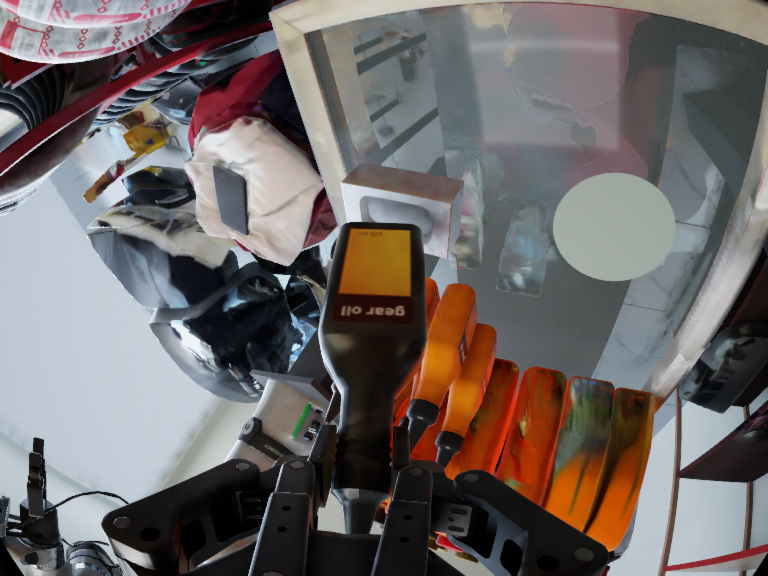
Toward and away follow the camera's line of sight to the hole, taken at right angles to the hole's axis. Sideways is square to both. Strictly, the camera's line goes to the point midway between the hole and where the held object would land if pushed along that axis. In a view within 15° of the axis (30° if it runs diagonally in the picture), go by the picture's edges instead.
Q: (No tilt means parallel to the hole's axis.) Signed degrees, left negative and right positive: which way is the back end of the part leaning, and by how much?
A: +18°

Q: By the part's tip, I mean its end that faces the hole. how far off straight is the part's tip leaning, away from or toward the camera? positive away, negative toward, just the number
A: +13°

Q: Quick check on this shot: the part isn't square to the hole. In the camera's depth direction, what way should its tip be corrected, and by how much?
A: Toward the camera, 13°

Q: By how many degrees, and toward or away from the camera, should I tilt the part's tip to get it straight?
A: 13 degrees, toward the camera.

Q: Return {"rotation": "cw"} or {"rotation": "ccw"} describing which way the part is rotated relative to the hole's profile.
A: {"rotation": "cw"}

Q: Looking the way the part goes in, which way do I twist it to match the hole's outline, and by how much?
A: Counterclockwise, 4°

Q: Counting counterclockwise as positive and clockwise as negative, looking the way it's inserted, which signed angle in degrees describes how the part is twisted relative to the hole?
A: -4°
